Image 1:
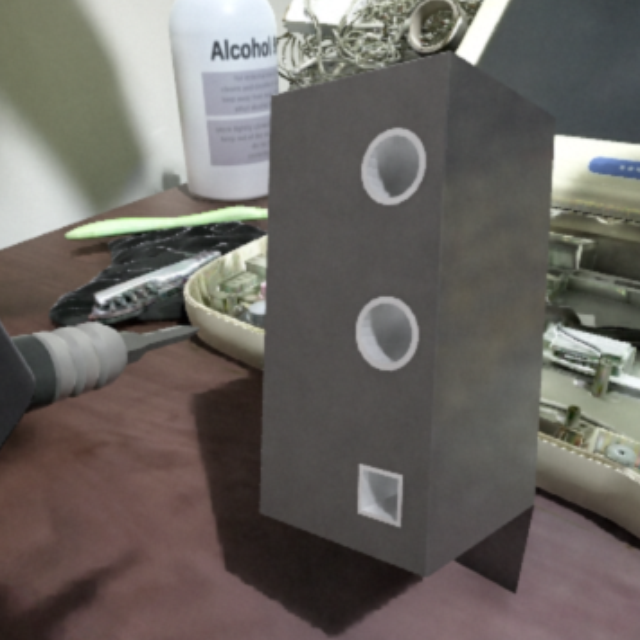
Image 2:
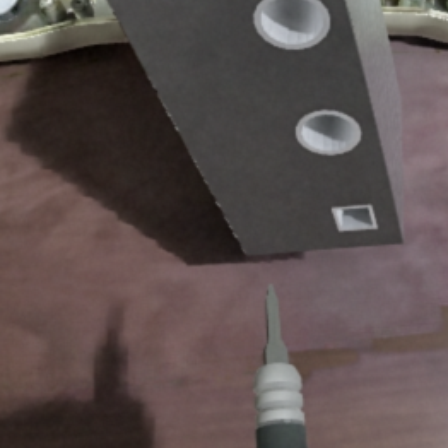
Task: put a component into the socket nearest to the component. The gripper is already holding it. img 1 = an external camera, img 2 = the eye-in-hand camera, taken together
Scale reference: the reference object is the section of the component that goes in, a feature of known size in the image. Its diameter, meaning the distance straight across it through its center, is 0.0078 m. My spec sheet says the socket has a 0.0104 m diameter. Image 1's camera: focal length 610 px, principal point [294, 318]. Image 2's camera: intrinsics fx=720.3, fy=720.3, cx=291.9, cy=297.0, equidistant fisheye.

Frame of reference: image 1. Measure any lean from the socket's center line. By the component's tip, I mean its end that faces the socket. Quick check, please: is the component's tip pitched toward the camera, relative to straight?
No

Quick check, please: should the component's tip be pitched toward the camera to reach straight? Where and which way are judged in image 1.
Yes

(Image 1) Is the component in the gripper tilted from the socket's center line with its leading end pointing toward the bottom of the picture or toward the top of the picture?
up

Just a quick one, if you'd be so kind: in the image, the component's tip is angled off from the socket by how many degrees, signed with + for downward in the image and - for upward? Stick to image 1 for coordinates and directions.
-9°

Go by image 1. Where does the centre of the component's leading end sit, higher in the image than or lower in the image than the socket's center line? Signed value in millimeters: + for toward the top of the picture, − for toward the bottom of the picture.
2.6

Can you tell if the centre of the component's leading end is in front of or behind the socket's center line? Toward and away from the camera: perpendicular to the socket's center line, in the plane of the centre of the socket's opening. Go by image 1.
behind

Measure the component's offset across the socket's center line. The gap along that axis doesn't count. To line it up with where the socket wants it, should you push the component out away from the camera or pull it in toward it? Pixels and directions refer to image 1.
Pull in
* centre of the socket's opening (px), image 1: [385, 333]
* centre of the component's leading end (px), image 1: [198, 328]
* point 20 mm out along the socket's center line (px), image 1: [311, 339]
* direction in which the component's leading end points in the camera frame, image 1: [0.57, -0.17, 0.81]
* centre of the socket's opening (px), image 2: [328, 133]
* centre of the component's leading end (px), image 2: [270, 284]
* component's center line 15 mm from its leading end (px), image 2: [276, 369]
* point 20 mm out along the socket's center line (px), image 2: [323, 214]
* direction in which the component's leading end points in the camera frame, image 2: [-0.07, -0.91, 0.41]
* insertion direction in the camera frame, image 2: [0.08, -0.86, 0.50]
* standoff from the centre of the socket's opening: 35.0 mm
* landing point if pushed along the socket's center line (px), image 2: [287, 132]
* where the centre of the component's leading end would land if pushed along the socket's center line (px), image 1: [349, 321]

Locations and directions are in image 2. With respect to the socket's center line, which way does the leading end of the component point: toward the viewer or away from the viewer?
toward

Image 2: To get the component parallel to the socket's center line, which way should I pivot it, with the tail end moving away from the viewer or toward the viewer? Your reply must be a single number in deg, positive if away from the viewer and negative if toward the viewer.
-5
